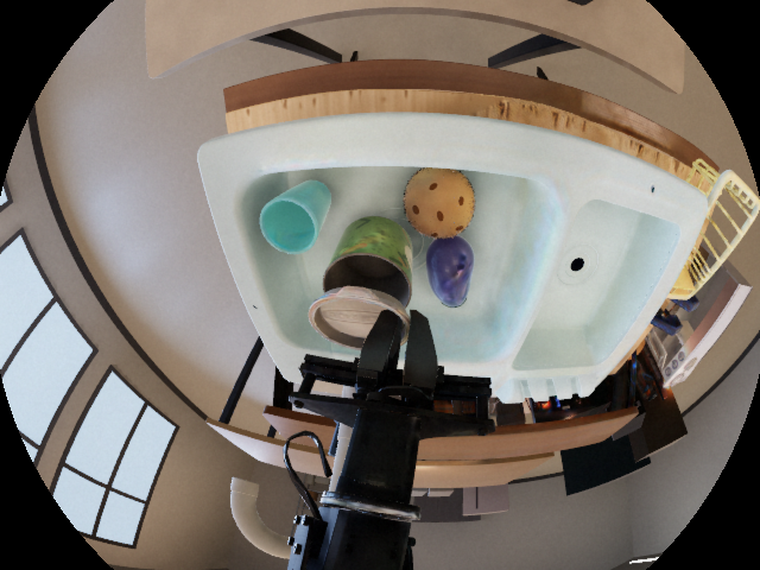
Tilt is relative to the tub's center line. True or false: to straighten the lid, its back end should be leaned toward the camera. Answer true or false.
true
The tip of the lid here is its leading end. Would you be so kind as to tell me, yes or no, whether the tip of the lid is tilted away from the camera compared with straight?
No
